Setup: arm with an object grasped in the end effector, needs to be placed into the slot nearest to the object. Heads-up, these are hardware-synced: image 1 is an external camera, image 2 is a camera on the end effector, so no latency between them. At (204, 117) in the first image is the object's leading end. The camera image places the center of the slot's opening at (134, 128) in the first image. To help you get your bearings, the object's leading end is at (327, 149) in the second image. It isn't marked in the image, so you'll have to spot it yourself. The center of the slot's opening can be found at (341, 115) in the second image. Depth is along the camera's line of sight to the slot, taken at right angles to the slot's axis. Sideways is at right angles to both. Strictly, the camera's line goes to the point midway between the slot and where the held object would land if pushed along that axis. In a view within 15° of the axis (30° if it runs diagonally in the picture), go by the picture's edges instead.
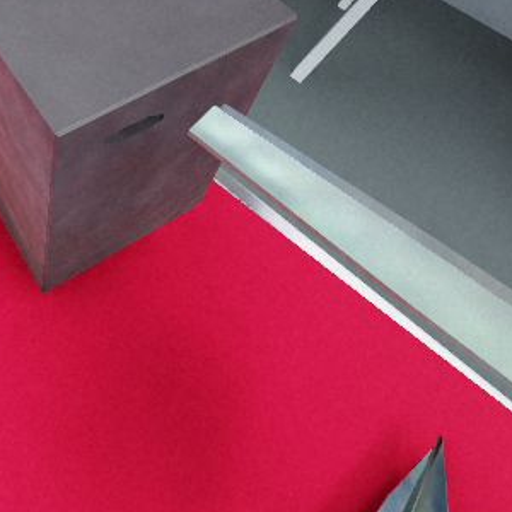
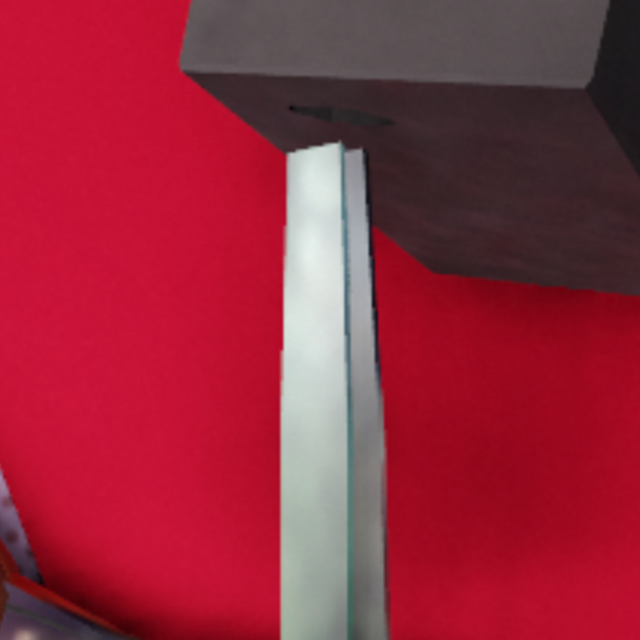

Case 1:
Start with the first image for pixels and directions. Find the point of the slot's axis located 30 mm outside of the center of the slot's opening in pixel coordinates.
(318, 355)
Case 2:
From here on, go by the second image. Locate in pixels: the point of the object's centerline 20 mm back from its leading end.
(331, 384)
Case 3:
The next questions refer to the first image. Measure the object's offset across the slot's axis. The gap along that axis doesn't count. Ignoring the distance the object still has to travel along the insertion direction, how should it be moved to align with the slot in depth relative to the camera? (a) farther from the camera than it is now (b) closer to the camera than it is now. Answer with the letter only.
a
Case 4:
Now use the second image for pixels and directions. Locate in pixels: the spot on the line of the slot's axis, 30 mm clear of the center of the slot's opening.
(273, 439)
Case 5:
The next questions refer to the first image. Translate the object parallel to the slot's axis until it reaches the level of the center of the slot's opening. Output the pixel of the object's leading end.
(171, 81)
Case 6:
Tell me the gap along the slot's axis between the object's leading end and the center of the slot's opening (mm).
6.0
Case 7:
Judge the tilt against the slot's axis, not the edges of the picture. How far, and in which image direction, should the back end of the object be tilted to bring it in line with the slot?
12.6° to the left
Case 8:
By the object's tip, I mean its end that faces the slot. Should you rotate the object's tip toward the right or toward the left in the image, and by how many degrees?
Toward the right, 12.6°
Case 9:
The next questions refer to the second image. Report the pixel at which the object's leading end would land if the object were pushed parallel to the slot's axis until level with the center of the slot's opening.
(342, 78)
